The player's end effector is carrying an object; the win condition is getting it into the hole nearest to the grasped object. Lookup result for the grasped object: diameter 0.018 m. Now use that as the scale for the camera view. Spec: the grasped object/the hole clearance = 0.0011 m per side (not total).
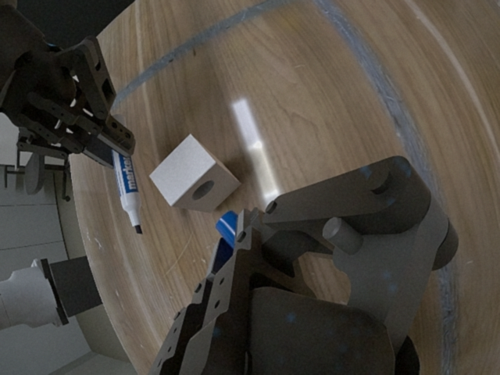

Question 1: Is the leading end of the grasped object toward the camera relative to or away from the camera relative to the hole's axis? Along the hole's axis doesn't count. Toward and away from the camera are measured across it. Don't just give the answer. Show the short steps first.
Leading end at [224, 219], hole at [203, 190]
Gap along the axis ≈ 28.5 mm
Pushed straight in, it lands at [196, 186]
Its miss has a component of 7.4 px toward the camera
Scale that way ≈ 0.55 px/mm
Offset = 7.4 / 0.55 = 13.5 mm
Answer: Toward
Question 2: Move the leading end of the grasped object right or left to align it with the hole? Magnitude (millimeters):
Right, 1.6 mm
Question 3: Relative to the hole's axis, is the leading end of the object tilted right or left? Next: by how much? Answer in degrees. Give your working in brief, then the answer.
Leading end at [224, 219]
10 mm back along its center line: [235, 230]
If it were straight, that would be at [235, 231]
The difference has a component of 1.2 px right
At about 1.65 px/mm, that's 1.2 / 1.65 = 0.7 mm
Its tail end leans asin(0.7 / 10) = 4° that way, so its leading end points left
Answer: Left, 4 degrees
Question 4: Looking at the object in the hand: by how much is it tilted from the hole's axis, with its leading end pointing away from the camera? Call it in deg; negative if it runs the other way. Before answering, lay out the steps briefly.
If it were straight, the object would be seen about 78° from end-on
It's seen about 72° from end-on
Its tail end leans 78 - 72 = 6° toward the camera, so its leading end points away from the camera
Answer: +6
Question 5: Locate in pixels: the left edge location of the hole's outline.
[192, 199]
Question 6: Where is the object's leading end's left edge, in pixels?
[215, 228]
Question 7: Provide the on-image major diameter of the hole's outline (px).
29 px
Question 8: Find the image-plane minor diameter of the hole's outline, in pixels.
10 px
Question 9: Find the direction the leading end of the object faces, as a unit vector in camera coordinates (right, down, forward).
[-0.71, -0.63, 0.32]
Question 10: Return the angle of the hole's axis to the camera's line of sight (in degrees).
69 degrees
